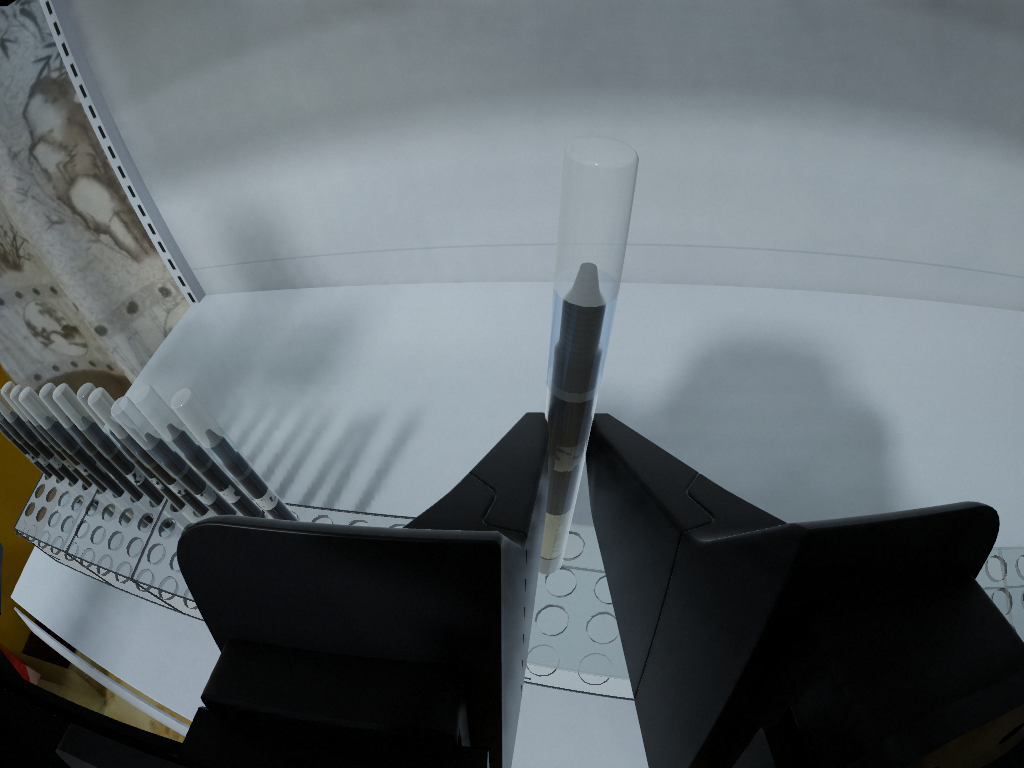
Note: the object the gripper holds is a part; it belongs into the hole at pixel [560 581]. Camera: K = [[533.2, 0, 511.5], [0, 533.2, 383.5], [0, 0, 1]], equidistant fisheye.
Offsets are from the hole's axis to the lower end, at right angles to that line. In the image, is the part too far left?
Yes
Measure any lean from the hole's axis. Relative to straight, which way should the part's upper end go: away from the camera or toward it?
Its upper end should go away from the camera.
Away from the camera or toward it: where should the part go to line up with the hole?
Away from it
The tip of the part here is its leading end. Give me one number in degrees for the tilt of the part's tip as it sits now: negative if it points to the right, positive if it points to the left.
+10°
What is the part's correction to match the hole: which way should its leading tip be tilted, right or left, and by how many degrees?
Right, 10 degrees
